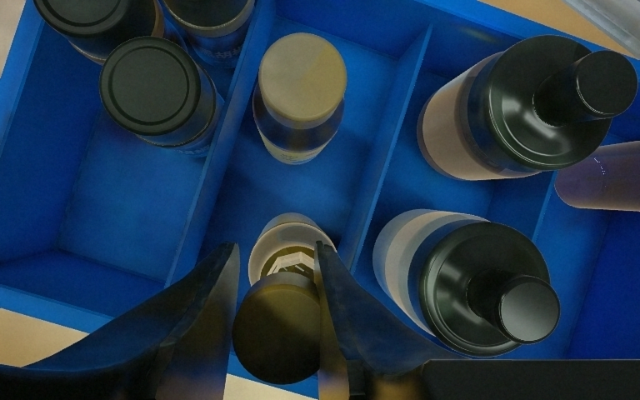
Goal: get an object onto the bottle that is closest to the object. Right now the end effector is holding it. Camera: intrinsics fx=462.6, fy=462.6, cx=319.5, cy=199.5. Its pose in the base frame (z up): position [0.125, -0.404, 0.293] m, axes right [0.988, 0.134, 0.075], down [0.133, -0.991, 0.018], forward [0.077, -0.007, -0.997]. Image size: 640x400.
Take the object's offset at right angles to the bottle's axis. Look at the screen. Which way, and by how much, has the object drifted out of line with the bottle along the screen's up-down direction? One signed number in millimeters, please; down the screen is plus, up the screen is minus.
+7 mm

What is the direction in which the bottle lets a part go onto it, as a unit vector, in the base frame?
[0.00, 0.00, -1.00]

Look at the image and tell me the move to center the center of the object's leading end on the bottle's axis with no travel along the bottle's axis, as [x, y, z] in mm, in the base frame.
[3.0, 7.0, 0.0]

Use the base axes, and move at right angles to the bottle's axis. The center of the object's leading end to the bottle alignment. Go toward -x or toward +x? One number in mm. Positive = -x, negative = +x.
-3

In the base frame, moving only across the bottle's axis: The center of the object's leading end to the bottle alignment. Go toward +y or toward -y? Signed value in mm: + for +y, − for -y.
7
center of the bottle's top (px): (297, 291)
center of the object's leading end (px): (284, 315)
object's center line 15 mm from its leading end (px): (283, 331)
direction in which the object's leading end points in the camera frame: [-0.05, -0.03, 1.00]

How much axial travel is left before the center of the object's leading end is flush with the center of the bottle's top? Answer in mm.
Unclear from nearly end-on: probably 0 to 6 mm. A look from the side would help.
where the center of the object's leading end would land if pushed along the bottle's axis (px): (284, 313)
